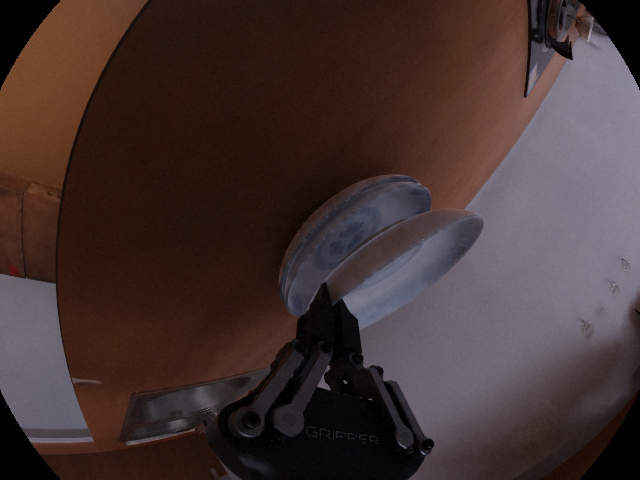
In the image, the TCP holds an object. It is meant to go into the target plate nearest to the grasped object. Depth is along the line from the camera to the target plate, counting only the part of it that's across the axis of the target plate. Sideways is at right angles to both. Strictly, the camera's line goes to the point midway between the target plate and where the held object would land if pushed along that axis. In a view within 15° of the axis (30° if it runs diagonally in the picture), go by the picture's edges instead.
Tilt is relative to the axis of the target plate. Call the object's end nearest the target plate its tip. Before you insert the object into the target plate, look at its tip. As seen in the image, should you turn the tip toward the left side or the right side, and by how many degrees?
The left side, 8 degrees

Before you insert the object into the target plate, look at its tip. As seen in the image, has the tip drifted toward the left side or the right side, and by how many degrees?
The right side, 8 degrees
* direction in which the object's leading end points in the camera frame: [-0.43, -0.75, 0.51]

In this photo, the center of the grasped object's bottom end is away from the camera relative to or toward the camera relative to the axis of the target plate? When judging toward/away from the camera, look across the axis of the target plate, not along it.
toward
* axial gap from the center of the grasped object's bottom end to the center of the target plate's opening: 14.7 mm
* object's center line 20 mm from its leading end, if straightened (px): [393, 273]
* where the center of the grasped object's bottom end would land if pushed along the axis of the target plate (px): [371, 249]
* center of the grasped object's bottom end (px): [380, 259]
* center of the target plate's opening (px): [367, 261]
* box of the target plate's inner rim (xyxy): [288, 186, 430, 316]
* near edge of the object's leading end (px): [364, 239]
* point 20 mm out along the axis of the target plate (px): [379, 274]
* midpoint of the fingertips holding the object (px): [328, 283]
